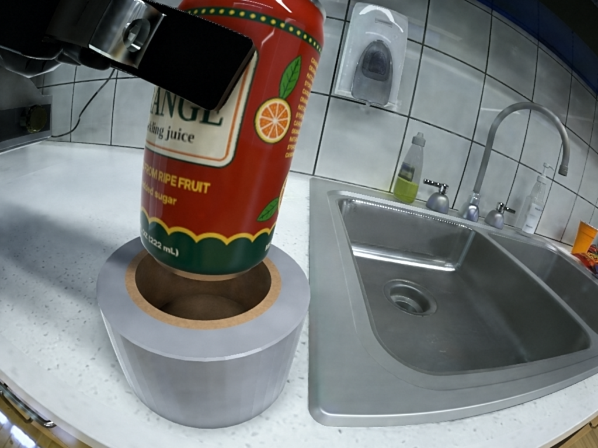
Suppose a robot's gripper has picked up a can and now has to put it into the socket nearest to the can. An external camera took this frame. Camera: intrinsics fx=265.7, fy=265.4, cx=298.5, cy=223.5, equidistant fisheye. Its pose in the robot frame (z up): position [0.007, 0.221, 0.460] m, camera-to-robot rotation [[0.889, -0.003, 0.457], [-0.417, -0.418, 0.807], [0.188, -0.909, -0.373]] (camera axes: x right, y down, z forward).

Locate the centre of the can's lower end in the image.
(203, 249)
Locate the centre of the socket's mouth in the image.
(203, 271)
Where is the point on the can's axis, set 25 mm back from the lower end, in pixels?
(210, 196)
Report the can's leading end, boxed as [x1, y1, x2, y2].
[149, 225, 257, 282]
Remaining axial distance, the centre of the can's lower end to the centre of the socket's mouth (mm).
10.0 mm
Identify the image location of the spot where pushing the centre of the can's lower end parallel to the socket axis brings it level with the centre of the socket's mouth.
(203, 267)
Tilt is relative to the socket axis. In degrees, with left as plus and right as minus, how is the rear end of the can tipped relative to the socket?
-3.6°
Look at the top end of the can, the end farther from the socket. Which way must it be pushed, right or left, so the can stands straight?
Left
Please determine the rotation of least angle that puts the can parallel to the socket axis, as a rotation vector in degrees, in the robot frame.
[-1, -4, 0]
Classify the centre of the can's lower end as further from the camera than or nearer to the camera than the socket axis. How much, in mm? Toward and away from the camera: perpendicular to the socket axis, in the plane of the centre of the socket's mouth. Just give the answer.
3.2 mm further
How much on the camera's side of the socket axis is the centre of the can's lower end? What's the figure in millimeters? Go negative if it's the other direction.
-3.2
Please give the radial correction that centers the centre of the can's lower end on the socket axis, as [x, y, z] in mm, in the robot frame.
[-0.6, -3.1, 0.0]
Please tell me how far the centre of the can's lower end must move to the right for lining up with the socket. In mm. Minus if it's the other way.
-0.1
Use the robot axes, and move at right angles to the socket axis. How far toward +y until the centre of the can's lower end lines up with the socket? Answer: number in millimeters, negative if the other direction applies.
-3.1
